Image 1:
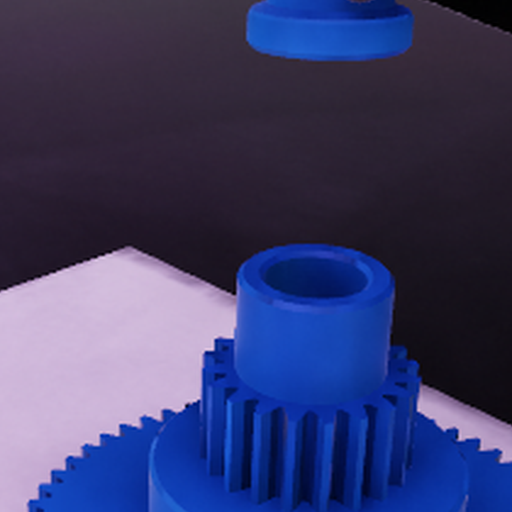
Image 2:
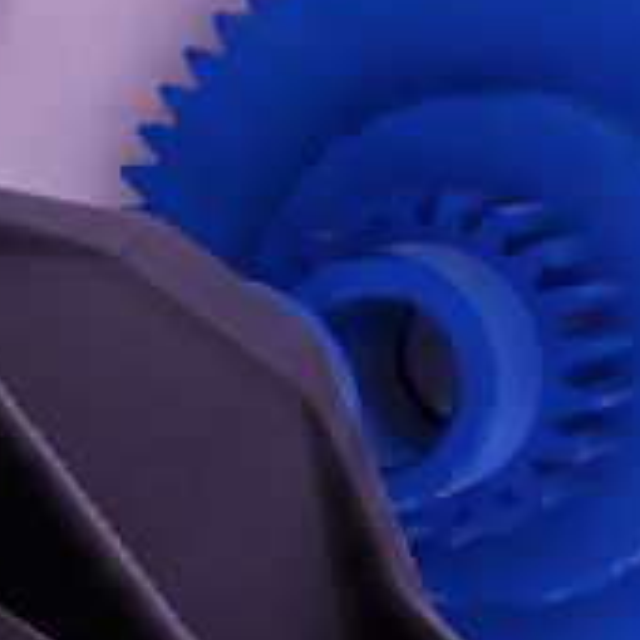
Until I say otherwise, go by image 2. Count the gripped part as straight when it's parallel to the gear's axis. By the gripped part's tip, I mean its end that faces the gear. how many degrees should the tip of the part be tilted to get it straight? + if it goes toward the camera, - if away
-5°

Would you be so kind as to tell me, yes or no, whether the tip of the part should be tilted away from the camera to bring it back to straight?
Yes
